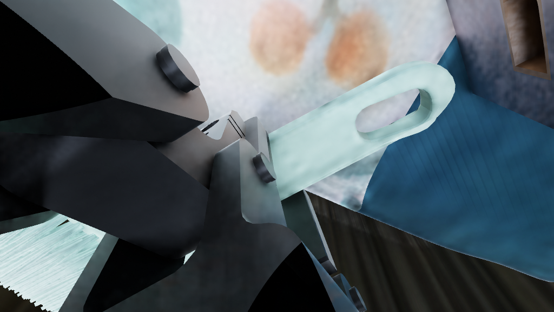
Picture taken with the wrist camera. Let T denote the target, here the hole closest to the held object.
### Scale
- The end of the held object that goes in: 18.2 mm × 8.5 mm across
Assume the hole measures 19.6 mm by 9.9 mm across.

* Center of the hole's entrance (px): [524, 34]
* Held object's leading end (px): [447, 77]
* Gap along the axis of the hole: 17.9 mm

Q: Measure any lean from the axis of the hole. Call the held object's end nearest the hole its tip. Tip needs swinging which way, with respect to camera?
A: Toward the camera.
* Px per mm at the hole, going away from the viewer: 3.1
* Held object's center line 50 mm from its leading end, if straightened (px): [290, 162]

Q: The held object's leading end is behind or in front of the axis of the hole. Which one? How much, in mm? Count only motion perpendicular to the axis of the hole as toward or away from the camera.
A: Behind, 0.4 mm

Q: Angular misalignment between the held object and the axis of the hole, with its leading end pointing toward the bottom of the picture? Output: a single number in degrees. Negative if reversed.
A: 1
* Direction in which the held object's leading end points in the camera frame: [0.85, -0.45, -0.27]
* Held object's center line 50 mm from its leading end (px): [287, 160]
